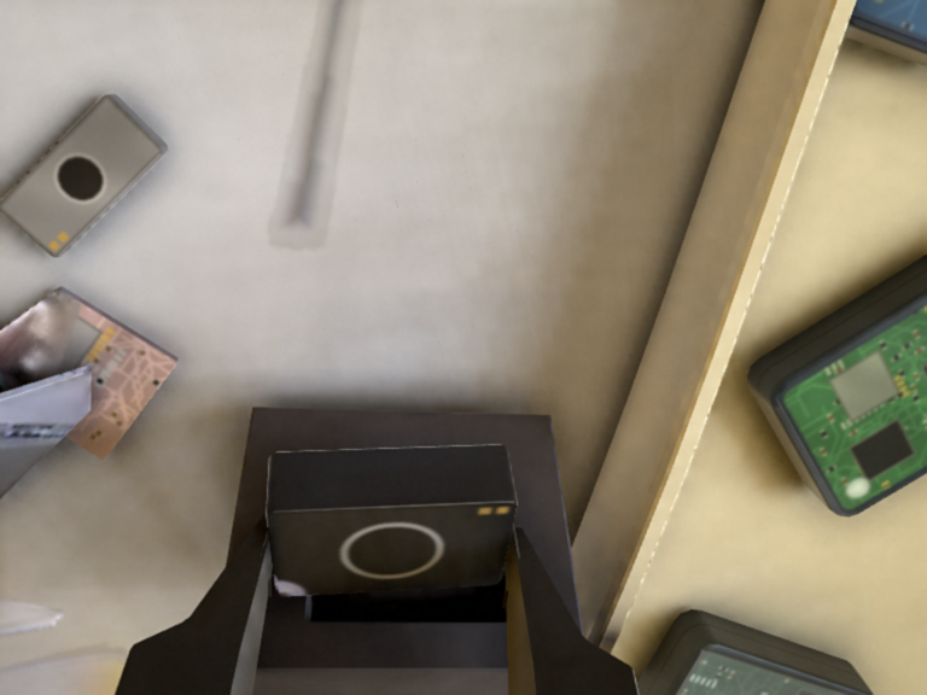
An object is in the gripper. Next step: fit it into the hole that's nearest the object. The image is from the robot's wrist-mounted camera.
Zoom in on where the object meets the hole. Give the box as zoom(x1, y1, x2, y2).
zoom(70, 175, 590, 695)
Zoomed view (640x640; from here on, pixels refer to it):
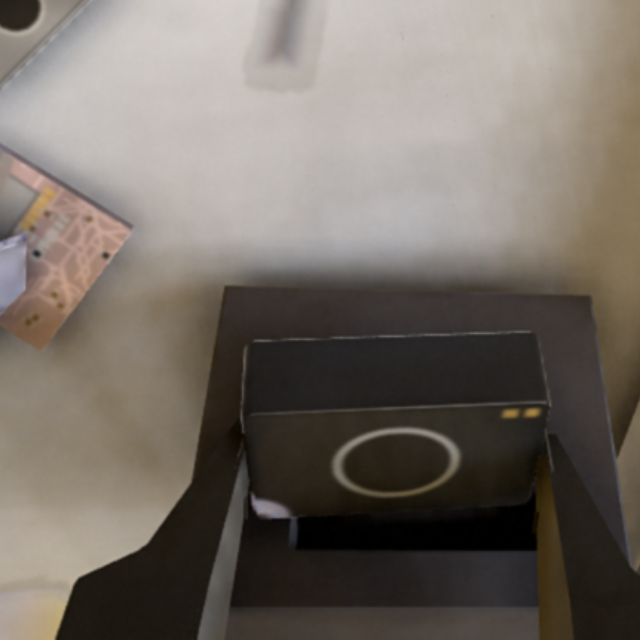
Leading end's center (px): (391, 477)
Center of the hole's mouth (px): (425, 512)
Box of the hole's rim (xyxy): [287, 474, 560, 551]
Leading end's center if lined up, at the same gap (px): (428, 481)
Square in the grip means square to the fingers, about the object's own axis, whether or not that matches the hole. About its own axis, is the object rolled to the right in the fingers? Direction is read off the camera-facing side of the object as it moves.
Yes
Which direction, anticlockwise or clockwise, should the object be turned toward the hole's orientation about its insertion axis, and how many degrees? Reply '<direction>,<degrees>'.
clockwise,4
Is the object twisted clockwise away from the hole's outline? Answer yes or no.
No
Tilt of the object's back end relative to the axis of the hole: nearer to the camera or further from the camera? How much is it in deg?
1° nearer
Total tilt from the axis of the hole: 1°
